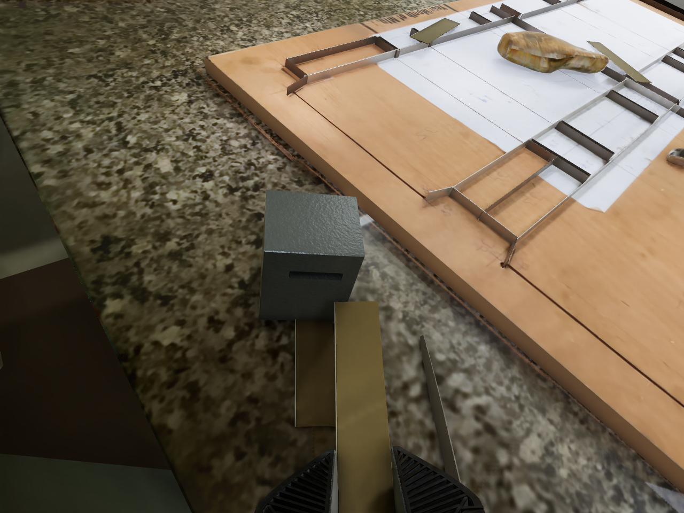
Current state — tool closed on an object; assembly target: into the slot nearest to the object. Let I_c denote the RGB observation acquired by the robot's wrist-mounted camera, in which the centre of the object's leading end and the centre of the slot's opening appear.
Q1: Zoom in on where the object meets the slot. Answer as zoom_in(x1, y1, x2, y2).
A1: zoom_in(170, 230, 450, 510)
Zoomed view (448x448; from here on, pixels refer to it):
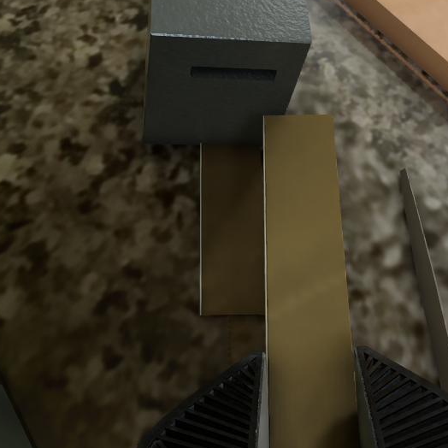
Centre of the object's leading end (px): [297, 115]
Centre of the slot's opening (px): [233, 73]
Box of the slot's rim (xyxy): [190, 66, 276, 80]
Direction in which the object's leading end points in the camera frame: [-0.02, -0.79, 0.61]
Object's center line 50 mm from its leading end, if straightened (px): [315, 259]
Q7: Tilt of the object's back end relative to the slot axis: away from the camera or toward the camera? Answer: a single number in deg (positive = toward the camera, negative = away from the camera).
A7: -0.2
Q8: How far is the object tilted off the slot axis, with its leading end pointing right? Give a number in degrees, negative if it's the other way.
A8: 3.6
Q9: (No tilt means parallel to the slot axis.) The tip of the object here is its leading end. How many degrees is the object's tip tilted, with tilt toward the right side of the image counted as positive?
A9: 3.6°
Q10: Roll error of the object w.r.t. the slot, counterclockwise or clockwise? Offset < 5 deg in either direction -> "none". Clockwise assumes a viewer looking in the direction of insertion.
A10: Counterclockwise
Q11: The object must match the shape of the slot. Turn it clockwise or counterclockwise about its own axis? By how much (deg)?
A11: Clockwise, 10.8 deg
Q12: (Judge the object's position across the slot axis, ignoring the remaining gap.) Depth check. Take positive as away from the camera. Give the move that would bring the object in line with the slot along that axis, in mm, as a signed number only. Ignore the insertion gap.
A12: -9.5
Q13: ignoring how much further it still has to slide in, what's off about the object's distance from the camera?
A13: it's too far
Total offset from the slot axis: 22.6 mm
